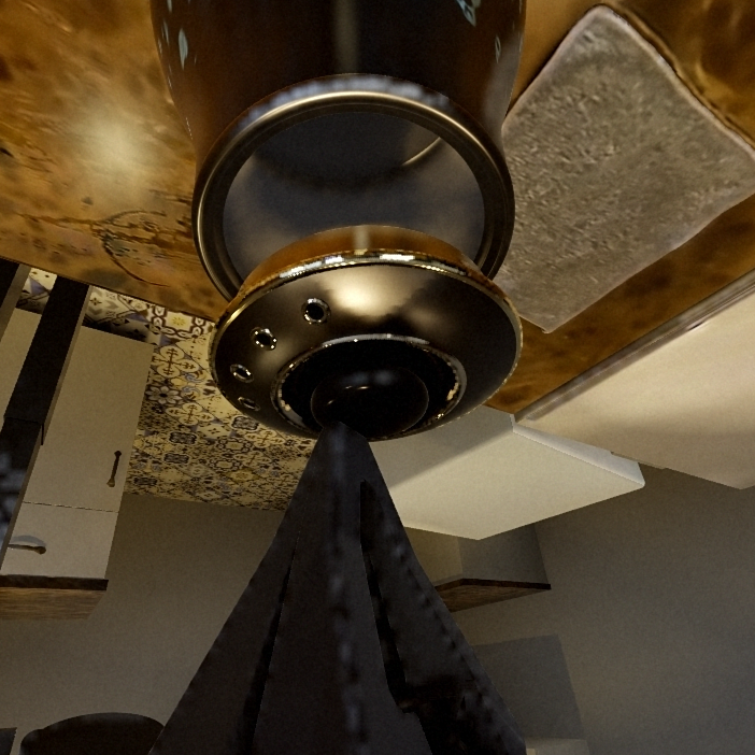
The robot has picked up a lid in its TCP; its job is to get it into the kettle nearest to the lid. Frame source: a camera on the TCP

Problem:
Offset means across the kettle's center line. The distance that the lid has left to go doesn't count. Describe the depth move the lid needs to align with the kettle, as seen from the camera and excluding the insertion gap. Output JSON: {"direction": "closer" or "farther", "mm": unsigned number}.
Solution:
{"direction": "closer", "mm": 5}

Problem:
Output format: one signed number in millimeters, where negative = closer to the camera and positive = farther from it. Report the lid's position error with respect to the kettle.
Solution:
5
